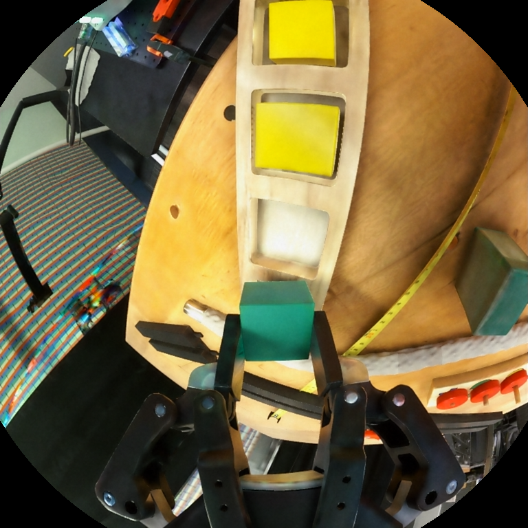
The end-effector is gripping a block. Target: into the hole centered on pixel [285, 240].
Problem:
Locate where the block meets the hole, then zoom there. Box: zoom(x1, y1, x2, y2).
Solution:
zoom(140, 120, 430, 410)
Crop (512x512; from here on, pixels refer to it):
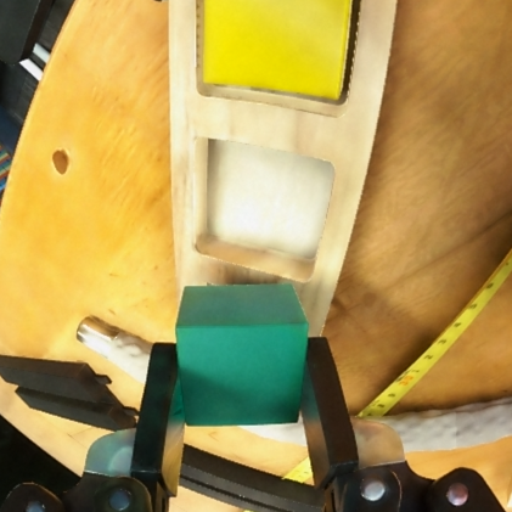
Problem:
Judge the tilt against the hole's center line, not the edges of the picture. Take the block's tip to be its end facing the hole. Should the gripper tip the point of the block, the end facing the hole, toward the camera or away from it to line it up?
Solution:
Toward the camera
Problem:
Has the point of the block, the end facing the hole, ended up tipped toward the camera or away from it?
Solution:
Away from it
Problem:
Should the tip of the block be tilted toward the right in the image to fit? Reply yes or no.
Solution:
yes
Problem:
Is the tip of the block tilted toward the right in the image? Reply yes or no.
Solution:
no
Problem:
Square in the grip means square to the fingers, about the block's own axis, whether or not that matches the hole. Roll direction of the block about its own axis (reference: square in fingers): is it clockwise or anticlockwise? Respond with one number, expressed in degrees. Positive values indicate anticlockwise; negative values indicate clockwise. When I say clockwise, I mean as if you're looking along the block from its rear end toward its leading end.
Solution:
-1
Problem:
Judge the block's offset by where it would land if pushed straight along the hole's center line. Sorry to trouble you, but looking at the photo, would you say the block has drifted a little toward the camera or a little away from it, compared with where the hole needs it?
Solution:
away
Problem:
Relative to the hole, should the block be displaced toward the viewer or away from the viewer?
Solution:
Toward the viewer
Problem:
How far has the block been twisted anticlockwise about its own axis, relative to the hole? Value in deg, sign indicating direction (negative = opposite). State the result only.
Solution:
7
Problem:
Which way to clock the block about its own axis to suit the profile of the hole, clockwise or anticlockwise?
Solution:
Clockwise
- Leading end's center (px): [239, 333]
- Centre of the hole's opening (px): [256, 213]
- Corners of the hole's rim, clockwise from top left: [195, 135], [337, 162], [310, 284], [194, 252]
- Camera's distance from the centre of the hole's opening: 10.5 cm
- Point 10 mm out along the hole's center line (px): [245, 231]
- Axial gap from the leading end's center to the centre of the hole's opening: 13.8 mm
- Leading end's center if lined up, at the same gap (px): [241, 239]
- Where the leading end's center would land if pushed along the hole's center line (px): [252, 304]
